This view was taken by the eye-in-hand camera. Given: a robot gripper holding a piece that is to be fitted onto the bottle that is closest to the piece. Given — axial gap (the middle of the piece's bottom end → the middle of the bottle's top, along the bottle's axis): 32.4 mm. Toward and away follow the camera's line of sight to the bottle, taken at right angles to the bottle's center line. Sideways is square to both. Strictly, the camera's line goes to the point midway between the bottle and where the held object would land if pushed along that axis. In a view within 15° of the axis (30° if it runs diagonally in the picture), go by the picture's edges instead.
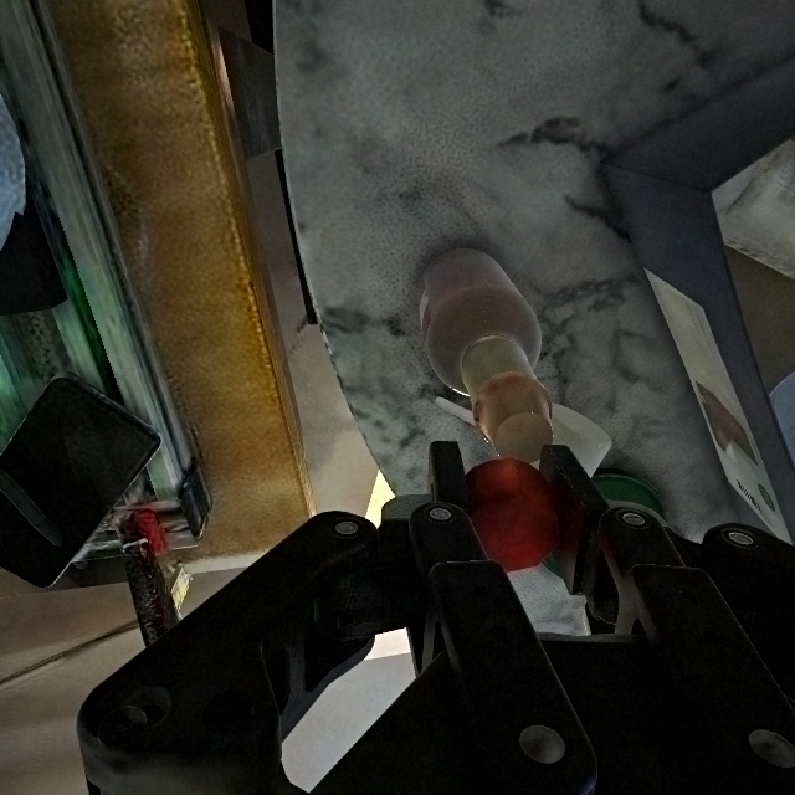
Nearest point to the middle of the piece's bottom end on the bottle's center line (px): [548, 498]
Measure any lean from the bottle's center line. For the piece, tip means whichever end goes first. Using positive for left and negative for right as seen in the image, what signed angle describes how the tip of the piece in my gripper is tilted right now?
-3°
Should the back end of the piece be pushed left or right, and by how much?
Right, 3°
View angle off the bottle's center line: 30°
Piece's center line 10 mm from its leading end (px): [506, 523]
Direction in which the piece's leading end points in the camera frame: [0.00, -0.51, 0.86]
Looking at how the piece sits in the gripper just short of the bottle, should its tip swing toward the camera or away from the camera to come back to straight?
Its tip should swing 6° away from the camera.
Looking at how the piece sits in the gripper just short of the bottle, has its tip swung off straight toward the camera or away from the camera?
Its tip has swung 6° toward the camera.
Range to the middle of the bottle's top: 19.5 cm
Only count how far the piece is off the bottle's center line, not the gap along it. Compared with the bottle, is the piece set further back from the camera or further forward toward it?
Further forward
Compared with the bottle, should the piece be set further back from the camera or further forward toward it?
Further back
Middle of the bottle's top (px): [523, 439]
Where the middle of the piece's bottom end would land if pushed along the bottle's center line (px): [483, 437]
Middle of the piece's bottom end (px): [501, 497]
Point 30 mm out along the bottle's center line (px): [546, 493]
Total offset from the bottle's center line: 12.2 mm
